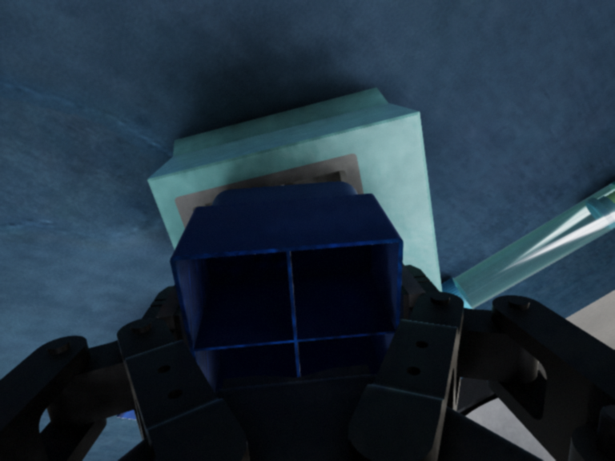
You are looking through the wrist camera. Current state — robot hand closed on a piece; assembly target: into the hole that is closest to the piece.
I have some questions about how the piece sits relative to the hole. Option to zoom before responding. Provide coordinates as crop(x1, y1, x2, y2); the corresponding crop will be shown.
crop(120, 81, 500, 461)
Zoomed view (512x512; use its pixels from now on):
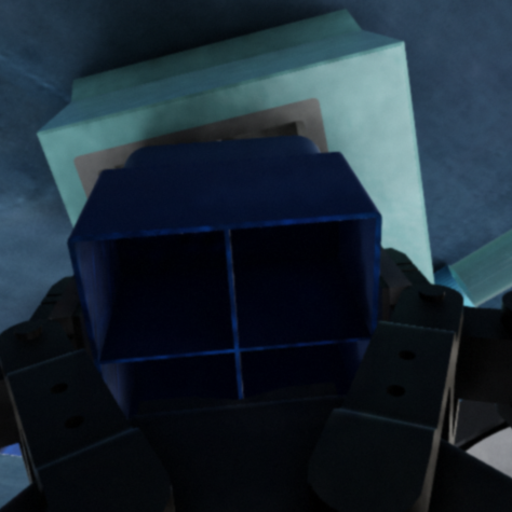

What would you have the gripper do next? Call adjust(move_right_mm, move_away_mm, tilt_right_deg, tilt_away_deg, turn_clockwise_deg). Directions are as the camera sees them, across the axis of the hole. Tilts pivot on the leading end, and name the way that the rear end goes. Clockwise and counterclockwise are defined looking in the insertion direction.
adjust(-1.2, 5.0, 1, -3, -10)

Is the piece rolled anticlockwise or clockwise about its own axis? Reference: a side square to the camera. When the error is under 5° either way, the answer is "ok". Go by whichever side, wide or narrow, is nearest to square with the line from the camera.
ok
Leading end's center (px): (228, 229)
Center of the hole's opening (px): (225, 238)
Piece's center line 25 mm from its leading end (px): (231, 270)
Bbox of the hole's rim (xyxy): [96, 119, 339, 342]
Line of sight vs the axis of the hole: 24.8°
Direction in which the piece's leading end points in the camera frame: [-0.07, -0.41, 0.91]
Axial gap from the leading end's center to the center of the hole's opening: 4 mm
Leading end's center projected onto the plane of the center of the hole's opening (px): (228, 224)
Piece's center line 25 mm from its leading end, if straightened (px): (232, 265)
